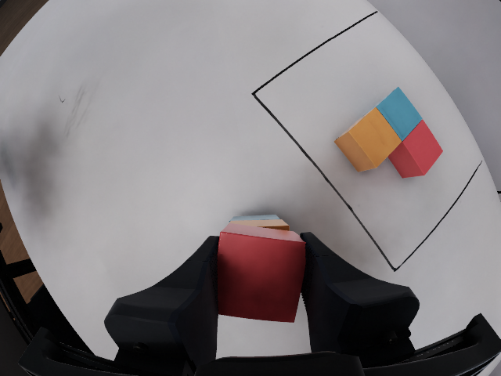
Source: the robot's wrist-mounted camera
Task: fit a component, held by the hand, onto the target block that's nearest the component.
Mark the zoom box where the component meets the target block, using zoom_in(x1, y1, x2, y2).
zoom_in(200, 190, 330, 320)
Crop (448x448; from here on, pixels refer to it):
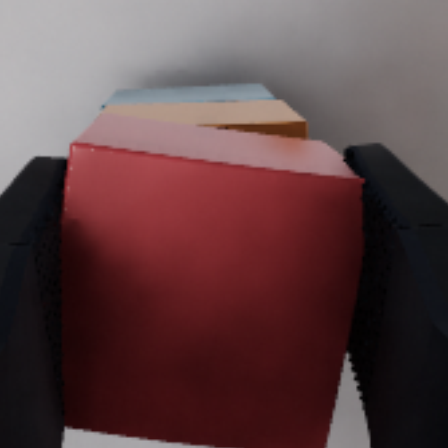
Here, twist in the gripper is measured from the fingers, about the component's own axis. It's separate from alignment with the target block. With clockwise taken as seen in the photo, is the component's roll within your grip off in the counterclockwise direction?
No
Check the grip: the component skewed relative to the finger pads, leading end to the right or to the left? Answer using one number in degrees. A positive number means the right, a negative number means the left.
0
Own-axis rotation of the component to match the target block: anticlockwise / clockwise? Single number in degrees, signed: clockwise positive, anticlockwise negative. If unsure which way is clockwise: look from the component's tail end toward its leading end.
-10
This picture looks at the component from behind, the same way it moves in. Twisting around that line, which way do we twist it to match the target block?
Counterclockwise.
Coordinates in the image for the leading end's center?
(198, 238)
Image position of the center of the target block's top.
(199, 234)
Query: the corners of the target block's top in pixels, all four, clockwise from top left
(83, 126), (309, 120), (309, 331), (93, 337)
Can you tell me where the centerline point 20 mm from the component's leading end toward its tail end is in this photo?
(200, 270)
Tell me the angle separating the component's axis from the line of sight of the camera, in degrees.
14
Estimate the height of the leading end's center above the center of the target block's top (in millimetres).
3
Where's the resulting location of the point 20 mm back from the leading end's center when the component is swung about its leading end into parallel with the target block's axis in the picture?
(199, 272)
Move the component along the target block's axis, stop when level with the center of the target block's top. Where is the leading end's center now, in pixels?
(197, 233)
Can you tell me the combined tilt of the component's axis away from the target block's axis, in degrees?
1
